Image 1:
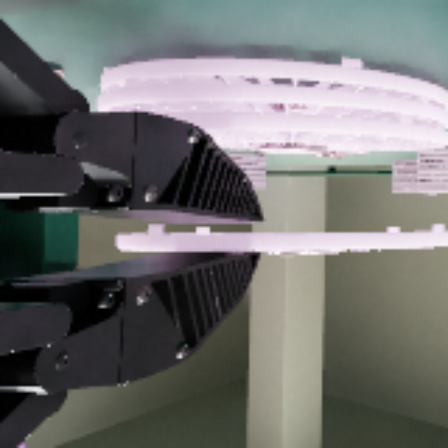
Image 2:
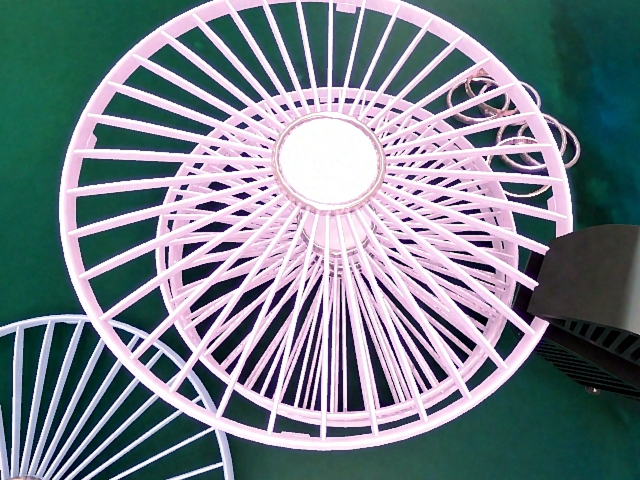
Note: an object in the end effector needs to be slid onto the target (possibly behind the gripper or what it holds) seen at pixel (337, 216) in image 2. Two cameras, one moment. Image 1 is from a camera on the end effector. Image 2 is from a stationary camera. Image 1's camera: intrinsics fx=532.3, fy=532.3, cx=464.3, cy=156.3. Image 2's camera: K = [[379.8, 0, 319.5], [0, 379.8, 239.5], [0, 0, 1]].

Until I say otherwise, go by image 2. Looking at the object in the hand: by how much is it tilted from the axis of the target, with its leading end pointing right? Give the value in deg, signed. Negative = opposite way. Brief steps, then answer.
Leading end at (325,179)
10 mm back along its center line: (328,162)
If it were straight, that would be at (326,160)
The difference has a component of 2.6 px right
At about 3.64 px/mm, that's 2.6 / 3.64 = 0.7 mm
Its tail end leans asin(0.7 / 10) = 4° that way, so its leading end points left
Answer: -4
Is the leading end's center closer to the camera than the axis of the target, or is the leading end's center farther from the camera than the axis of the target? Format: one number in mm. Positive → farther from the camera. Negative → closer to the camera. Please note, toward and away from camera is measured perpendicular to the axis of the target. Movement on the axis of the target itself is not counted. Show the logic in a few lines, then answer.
Image 2: leading end at (325,179), target at (337,216)
Image 1: leading end at (305,226), target at (291,152)
Let g be the gap along the axis, d the offset away from image 2's camera, and s the offset to the right in image 2
s ≈ -4.9 mm
In image 2 it looks 10.7 mm out along the axis: 0.45 g + 0.89 d + 0.03 s = 10.7
In image 1 it looks 33.1 mm out along the axis: 1.0 g + 0.04 d - 0.04 s = 33.1
Solving: g = 33.1 mm, d = -4.5 mm
Answer: -4.5
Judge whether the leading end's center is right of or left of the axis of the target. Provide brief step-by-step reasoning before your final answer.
Leading end at (325,179), target at (337,216)
Gap along the axis ≈ 33.2 mm
Pushed straight on, it lands at (323,226)
Its miss has a component of 12.8 px left
Scale that way ≈ 2.62 px/mm
Offset = 12.8 / 2.62 = 4.9 mm
Answer: Left
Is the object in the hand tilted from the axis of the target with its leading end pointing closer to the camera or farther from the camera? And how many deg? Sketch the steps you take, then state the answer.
If it were straight, the object would be seen about 32° from end-on
It's seen about 29° from end-on
Its tail end leans 32 - 29 = 3° closer to the camera, so its leading end points farther from the camera
Answer: Farther, 3°
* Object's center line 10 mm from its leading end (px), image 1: (304,248)
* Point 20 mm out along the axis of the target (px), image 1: (290,196)
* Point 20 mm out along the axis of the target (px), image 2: (340,190)
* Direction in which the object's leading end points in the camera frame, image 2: [-0.08, 0.33, 0.94]
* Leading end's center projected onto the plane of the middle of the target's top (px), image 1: (306,152)
